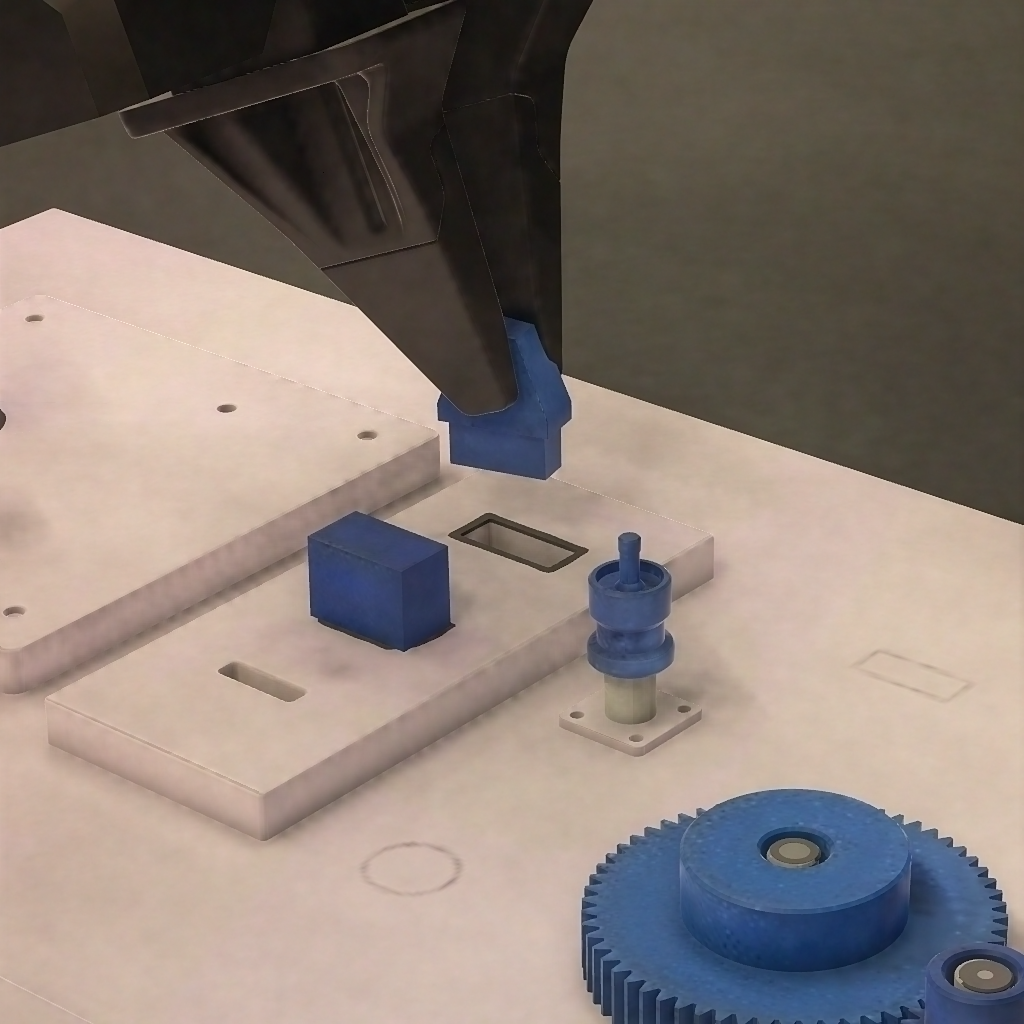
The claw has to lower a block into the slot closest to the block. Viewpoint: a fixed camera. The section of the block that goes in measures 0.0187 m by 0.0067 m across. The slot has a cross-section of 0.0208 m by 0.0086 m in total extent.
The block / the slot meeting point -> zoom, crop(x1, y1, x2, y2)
crop(350, 320, 600, 570)
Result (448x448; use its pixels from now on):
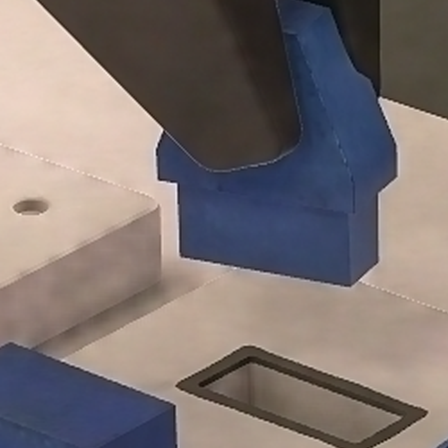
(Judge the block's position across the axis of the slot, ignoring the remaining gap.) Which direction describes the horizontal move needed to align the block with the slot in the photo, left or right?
Right
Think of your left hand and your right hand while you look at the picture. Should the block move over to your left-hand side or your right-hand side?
It should move over to the right-hand side.
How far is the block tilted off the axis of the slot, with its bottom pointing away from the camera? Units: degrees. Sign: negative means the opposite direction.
-1
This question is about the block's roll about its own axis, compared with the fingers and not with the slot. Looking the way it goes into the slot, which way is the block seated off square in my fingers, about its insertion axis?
Counterclockwise
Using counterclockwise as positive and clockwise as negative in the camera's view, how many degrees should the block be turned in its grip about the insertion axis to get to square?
-11°
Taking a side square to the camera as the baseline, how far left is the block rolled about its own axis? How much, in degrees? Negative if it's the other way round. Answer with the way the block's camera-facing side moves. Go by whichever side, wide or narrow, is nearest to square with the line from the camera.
+26
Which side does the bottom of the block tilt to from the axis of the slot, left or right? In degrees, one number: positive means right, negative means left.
0
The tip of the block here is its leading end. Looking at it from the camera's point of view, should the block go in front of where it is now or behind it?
front
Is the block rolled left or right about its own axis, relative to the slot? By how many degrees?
15° right
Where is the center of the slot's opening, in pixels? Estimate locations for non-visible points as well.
(302, 399)
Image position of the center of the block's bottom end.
(279, 259)
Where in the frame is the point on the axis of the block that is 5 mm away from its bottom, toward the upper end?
(277, 213)
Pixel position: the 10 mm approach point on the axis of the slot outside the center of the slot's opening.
(301, 307)
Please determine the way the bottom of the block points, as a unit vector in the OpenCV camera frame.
[0.02, 0.90, 0.43]
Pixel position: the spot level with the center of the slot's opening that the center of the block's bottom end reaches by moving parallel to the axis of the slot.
(281, 390)
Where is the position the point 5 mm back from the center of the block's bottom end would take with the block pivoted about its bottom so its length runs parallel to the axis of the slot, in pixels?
(278, 213)
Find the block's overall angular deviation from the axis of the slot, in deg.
1
